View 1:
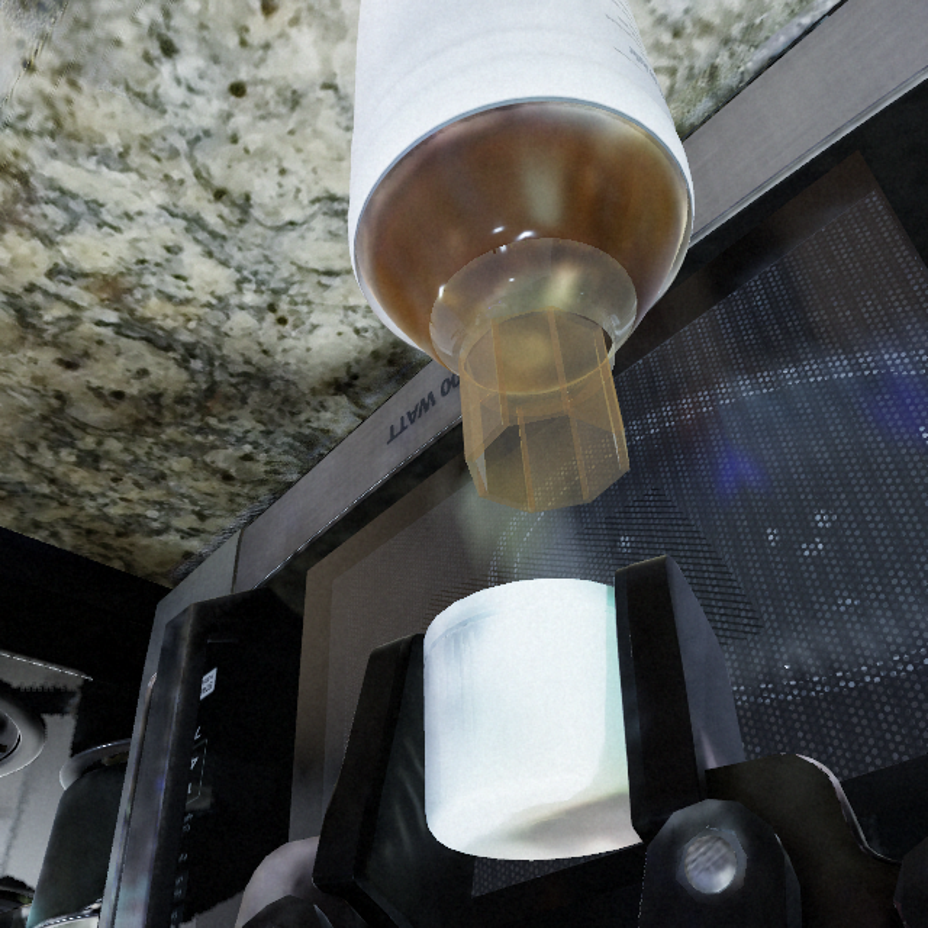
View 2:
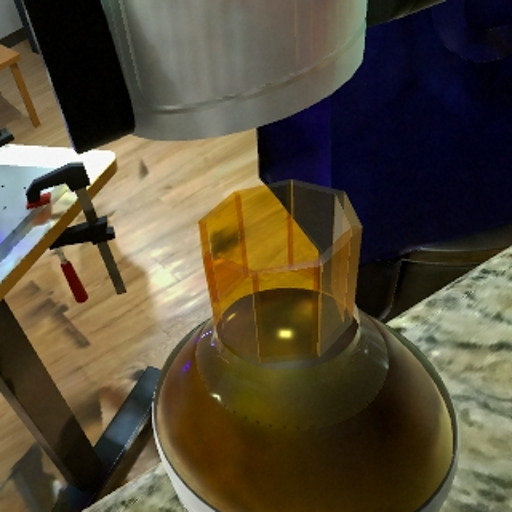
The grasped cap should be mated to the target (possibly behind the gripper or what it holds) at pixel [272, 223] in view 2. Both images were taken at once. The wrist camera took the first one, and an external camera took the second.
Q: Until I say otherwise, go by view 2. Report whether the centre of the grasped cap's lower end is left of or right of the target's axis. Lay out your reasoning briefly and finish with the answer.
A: Leading end at (225, 77), target at (272, 223)
Gap along the axis ≈ 26.6 mm
Pushed straight on, it lands at (242, 238)
Its miss has a component of 30.9 px left
Scale that way ≈ 6.55 px/mm
Offset = 30.9 / 6.55 = 4.7 mm
So: Left

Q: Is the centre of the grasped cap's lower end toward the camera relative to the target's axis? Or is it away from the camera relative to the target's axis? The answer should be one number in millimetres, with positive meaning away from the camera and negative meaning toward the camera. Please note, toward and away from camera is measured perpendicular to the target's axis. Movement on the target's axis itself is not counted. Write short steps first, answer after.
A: View 2: leading end at (225, 77), target at (272, 223)
View 1: leading end at (537, 637), target at (548, 464)
Let g be the gap along the axis, d the offset away from view 2's camera, and s the offset to the right in view 2
s ≈ -4.7 mm
In view 2 it looks 19.2 mm out along the axis: 0.79 g + 0.61 d + 0.02 s = 19.2
In view 1 it looks 22.7 mm out along the axis: 0.79 g - 0.61 d + 0.01 s = 22.7
Solving: g = 26.6 mm, d = -2.8 mm
So: -2.8
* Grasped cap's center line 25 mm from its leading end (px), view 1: (560, 831)
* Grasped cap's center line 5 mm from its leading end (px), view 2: (221, 35)
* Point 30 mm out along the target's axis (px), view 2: (262, 30)
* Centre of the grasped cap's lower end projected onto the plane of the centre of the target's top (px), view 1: (518, 479)

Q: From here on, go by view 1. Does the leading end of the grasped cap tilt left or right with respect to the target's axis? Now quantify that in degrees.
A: 0°
